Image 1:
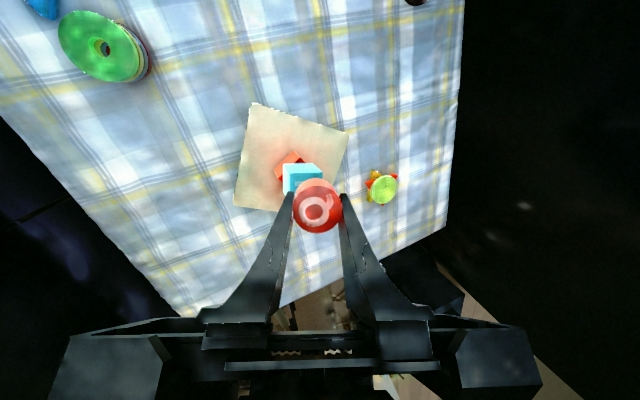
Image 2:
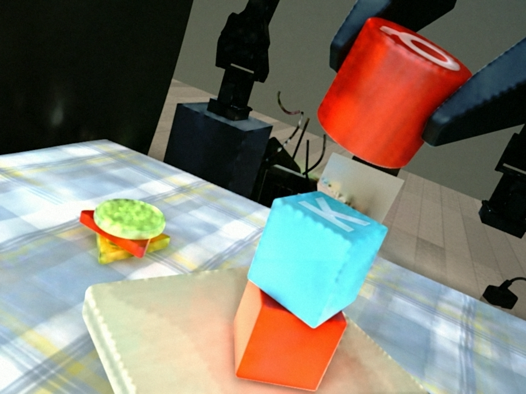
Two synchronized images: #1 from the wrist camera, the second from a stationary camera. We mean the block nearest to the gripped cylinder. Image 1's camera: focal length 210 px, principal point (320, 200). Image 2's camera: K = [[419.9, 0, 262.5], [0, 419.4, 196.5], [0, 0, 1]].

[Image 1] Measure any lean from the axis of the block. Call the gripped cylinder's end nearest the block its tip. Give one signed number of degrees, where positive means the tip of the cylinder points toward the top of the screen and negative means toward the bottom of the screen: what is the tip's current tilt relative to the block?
-10

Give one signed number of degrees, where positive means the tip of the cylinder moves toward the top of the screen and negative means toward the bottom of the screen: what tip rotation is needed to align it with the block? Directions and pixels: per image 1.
10

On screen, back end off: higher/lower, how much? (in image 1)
Higher, 10°

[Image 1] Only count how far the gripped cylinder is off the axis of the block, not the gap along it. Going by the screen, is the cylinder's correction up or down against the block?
The correction is down on the screen.

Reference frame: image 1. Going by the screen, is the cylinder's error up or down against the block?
The error is up on the screen.

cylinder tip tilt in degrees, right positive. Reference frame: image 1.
14

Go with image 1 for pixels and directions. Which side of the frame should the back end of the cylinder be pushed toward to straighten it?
Right
